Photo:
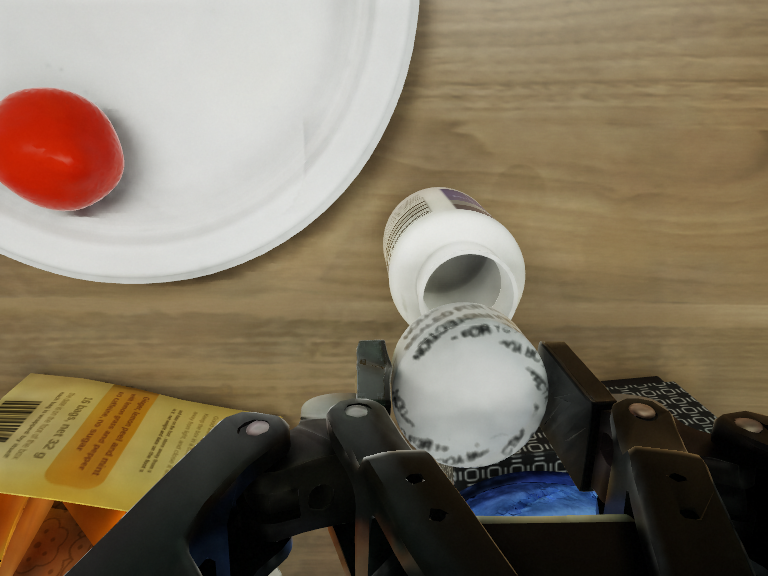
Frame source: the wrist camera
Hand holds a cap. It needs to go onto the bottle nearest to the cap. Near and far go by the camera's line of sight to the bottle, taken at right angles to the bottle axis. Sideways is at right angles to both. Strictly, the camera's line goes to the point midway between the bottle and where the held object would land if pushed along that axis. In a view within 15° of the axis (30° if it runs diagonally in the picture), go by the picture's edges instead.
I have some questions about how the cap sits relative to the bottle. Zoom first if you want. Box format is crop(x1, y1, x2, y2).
crop(280, 130, 620, 470)
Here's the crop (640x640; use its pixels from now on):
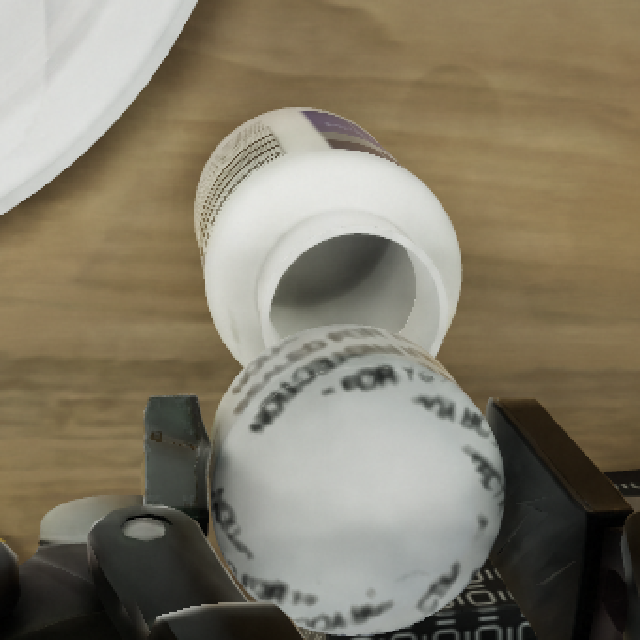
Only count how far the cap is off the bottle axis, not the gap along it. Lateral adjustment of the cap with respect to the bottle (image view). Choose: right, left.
Right
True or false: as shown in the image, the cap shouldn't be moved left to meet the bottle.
True
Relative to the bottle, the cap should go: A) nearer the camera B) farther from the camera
A
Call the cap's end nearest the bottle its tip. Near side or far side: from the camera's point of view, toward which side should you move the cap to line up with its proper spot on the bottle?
Near side
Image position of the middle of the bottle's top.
(354, 317)
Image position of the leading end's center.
(340, 450)
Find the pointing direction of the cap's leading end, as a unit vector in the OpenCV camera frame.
[-0.06, -0.27, 0.96]
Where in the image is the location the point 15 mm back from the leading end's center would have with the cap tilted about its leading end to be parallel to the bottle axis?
(359, 498)
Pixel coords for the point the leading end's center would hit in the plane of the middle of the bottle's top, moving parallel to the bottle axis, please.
(312, 376)
